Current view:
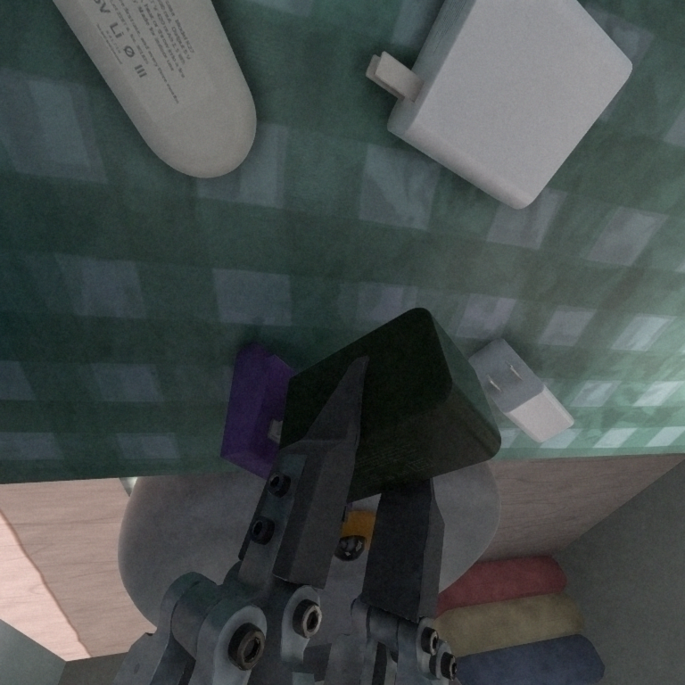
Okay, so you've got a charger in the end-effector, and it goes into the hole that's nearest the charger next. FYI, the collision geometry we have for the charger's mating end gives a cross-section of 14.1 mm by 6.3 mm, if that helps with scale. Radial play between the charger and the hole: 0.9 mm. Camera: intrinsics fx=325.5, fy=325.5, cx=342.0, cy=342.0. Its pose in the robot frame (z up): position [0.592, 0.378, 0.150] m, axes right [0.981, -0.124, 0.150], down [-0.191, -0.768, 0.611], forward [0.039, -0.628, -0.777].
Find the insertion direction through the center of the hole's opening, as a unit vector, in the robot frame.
[-0.85, -0.44, -0.29]
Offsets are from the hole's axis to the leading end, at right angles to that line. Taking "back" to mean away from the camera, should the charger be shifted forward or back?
back
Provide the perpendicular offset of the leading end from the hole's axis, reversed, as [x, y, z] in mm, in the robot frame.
[0.9, -1.0, -1.1]
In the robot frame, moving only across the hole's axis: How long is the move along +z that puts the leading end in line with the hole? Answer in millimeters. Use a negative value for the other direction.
-1
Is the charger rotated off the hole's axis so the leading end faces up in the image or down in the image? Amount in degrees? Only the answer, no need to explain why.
8° down
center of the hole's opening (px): (283, 436)
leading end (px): (288, 435)
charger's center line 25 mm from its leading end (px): (332, 414)
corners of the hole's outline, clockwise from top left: (273, 419), (296, 435), (293, 451), (269, 436)
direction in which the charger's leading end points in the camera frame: [-0.78, 0.45, 0.43]
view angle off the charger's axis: 49°
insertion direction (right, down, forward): [-0.82, 0.32, 0.46]
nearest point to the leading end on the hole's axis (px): (290, 434)
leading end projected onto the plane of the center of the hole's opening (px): (281, 437)
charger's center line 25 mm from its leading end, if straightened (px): (335, 423)
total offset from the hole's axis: 2 mm
